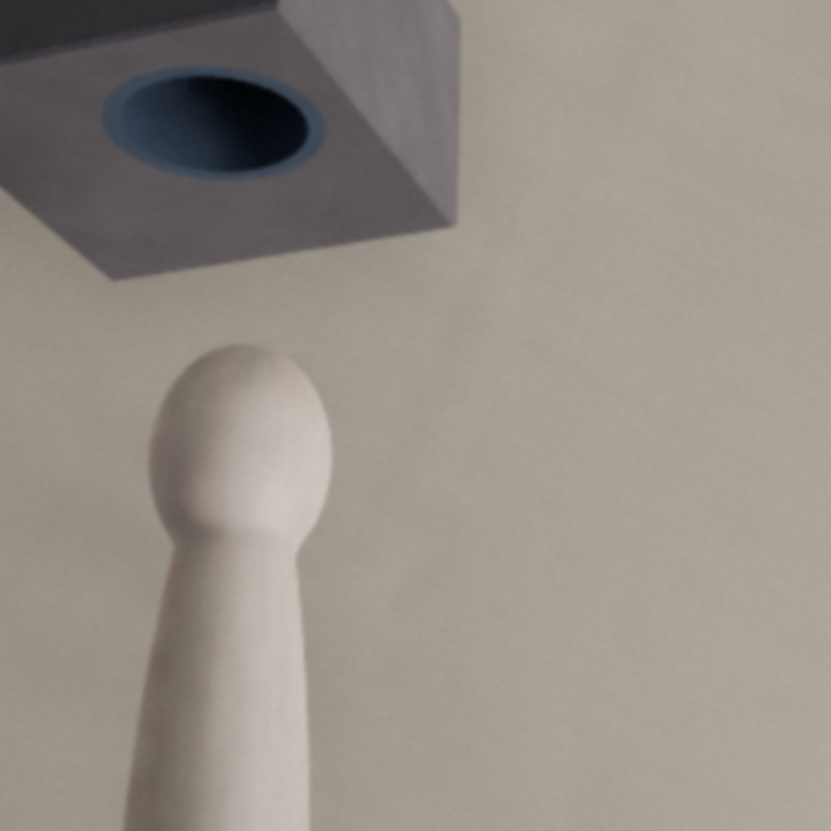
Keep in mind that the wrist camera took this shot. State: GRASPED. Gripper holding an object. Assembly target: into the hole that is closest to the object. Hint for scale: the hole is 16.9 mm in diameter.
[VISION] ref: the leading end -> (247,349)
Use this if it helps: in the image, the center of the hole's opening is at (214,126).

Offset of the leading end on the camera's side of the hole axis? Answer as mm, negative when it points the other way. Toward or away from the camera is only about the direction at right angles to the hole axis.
3.2
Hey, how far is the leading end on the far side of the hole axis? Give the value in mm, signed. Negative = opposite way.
-3.2
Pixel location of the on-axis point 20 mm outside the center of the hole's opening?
(199,328)
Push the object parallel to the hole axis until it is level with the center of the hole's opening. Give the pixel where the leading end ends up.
(261,111)
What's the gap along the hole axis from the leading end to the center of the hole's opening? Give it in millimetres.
23.0 mm
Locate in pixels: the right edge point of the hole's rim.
(308,133)
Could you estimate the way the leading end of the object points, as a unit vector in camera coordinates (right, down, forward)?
[0.03, -0.93, 0.37]
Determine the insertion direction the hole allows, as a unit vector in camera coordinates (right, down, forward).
[0.02, -0.92, 0.38]
